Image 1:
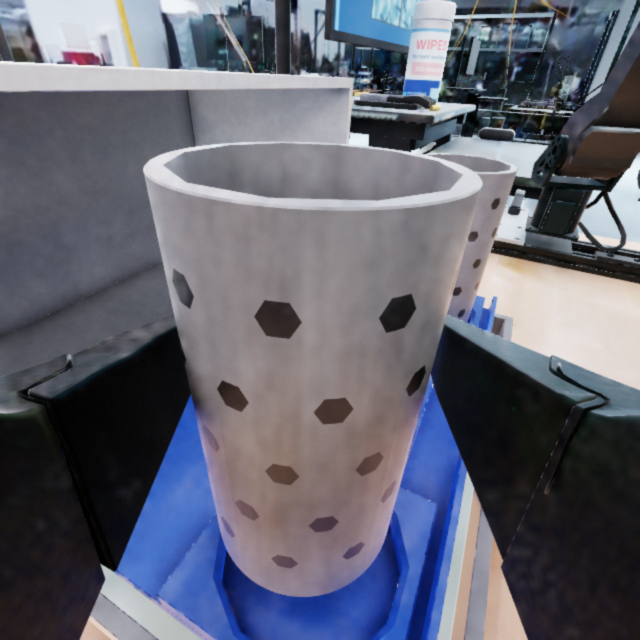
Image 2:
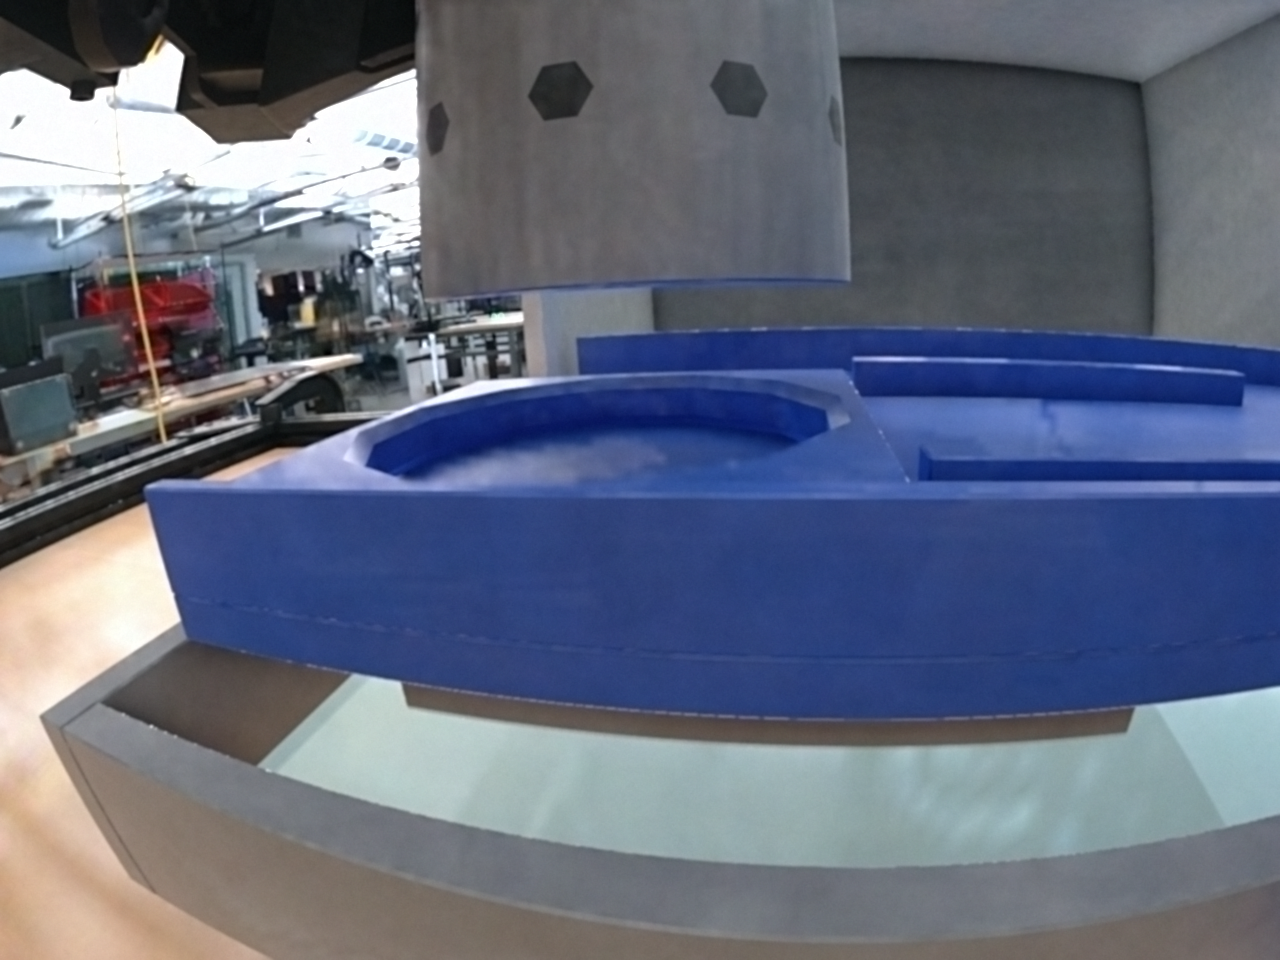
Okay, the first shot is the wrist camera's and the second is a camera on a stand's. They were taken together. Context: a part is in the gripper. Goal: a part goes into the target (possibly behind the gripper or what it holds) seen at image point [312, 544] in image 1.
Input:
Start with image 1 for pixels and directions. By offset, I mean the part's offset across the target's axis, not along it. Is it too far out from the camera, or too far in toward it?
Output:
Too far out from the camera, 7.6 mm.
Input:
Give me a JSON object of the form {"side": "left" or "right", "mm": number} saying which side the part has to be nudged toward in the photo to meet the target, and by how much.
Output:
{"side": "right", "mm": 3.1}
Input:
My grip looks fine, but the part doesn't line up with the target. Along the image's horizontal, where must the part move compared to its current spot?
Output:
To the right of it.
